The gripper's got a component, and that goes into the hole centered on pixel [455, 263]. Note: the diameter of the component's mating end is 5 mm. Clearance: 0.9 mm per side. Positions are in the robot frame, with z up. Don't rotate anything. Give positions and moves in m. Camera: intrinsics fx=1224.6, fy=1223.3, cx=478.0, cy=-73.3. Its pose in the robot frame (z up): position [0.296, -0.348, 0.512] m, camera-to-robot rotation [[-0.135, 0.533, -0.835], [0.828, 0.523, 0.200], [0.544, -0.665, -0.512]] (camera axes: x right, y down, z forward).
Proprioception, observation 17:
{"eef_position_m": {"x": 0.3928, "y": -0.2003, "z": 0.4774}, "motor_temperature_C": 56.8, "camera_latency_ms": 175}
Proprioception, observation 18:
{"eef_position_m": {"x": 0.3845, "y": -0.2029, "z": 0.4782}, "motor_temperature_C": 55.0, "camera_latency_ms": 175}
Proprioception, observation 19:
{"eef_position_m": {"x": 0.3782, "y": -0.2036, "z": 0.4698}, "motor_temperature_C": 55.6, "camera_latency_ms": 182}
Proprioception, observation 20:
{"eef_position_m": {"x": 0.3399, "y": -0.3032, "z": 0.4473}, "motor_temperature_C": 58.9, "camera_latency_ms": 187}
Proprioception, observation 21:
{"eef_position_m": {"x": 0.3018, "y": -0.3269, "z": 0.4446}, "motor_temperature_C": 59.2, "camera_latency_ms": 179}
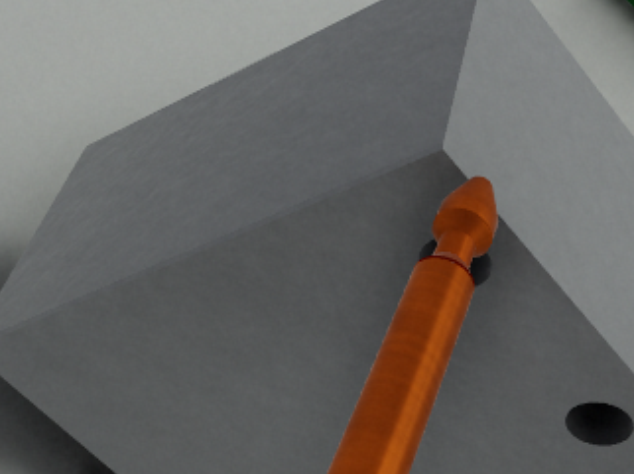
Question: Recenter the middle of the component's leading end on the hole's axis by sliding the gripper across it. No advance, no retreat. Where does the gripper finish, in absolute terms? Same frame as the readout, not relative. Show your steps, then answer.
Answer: Now at {"x": 0.3018, "y": -0.3269, "z": 0.4446}
Move by {"x": 0.0000, "y": 0.0043, "z": -0.0113}
x: 0.3018 + 0.0000 = 0.3018
y: -0.3269 + 0.0043 = -0.3226
z: 0.4446 - 0.0113 = 0.4333
=> {"x": 0.3018, "y": -0.3226, "z": 0.4333}
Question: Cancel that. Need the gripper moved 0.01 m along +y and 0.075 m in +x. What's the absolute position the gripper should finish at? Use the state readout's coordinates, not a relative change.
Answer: {"x": 0.3768, "y": -0.3169, "z": 0.4446}
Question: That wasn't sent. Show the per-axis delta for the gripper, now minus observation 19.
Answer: {"x": -0.0764, "y": -0.1233, "z": -0.0252}
